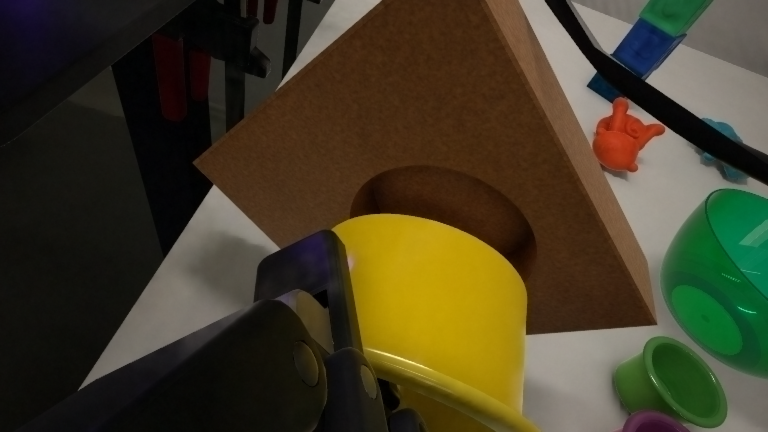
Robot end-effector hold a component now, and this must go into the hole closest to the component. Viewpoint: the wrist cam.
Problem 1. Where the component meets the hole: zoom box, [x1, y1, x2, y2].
[190, 0, 590, 400]
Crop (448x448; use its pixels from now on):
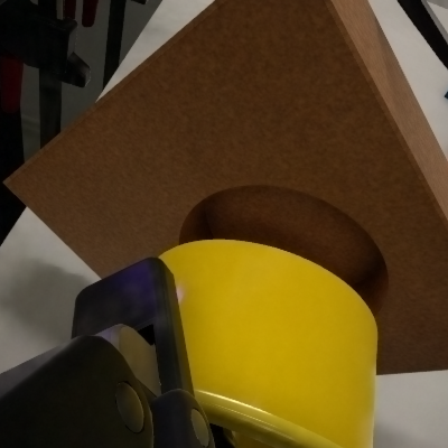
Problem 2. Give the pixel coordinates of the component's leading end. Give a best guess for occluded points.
(257, 310)
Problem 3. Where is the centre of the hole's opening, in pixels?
(275, 273)
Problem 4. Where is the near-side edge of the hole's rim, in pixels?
(305, 193)
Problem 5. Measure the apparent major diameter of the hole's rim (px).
216 px
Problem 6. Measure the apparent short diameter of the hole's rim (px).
145 px
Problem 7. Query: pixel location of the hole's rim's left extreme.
(179, 237)
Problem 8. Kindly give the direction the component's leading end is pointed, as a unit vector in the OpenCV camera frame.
[0.30, -0.74, 0.60]
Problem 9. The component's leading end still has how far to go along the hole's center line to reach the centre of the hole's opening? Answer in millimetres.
26.6 mm
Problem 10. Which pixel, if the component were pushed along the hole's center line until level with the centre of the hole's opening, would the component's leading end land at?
(278, 252)
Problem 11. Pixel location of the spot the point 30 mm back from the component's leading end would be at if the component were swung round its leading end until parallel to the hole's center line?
(224, 397)
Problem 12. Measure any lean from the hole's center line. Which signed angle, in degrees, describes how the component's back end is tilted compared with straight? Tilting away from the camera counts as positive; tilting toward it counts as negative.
+7°
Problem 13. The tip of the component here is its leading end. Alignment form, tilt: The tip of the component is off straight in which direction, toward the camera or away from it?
The tip is off straight by 7° toward the camera.
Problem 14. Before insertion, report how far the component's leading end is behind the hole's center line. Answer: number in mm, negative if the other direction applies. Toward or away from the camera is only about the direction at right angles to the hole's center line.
-10.6
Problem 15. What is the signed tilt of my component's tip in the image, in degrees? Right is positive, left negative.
-4°
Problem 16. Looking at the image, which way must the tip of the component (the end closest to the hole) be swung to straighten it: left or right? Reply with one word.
right
